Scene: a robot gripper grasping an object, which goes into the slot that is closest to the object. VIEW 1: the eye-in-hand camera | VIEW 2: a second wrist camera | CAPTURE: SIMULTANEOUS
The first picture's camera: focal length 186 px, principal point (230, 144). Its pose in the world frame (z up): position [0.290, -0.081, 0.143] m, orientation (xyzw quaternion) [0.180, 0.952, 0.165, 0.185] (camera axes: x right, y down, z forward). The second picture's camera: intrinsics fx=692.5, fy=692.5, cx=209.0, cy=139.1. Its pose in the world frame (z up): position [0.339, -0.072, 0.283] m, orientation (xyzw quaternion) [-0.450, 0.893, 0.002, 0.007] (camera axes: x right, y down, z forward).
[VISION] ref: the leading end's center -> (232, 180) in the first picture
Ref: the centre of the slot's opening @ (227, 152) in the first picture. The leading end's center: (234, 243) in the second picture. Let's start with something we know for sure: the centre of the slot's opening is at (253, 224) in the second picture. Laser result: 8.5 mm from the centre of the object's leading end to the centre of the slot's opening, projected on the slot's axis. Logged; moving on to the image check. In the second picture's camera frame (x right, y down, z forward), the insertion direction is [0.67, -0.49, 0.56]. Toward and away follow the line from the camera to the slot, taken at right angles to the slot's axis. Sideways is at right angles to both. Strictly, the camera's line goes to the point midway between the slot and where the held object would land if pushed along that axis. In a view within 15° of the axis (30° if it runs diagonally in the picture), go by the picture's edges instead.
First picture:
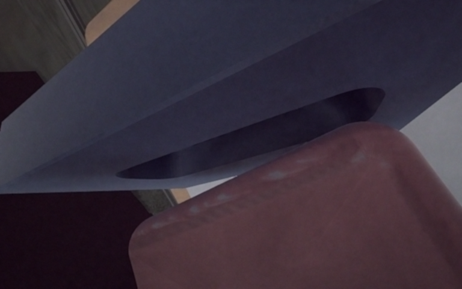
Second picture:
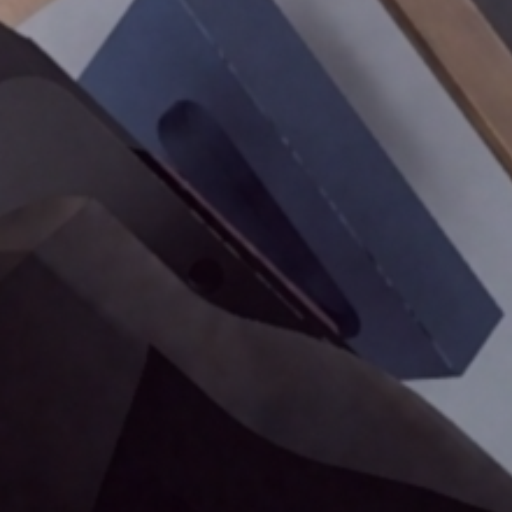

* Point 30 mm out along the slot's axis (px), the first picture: (245, 263)
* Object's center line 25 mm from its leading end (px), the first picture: (268, 272)
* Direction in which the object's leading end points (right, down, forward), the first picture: [-0.37, -0.89, 0.28]
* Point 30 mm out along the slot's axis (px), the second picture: (176, 292)
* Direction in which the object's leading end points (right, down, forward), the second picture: [0.59, -0.66, 0.46]
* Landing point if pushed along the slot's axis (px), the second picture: (254, 225)
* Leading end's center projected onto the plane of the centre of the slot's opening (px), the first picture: (227, 152)
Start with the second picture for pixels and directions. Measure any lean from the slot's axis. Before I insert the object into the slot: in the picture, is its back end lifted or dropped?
Dropped
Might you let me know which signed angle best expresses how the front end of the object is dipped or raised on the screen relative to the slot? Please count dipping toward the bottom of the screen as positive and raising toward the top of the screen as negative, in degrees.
-10°
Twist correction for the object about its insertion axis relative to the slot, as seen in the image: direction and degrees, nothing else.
clockwise 2°
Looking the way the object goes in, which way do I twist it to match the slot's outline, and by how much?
Clockwise, 2°
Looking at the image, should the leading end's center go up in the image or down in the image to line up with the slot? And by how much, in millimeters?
Up, 0.3 mm
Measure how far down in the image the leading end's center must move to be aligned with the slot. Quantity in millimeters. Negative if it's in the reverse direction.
-0.3
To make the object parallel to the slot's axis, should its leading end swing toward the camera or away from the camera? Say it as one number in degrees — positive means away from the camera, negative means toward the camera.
+7
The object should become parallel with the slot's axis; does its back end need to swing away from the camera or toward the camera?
Toward
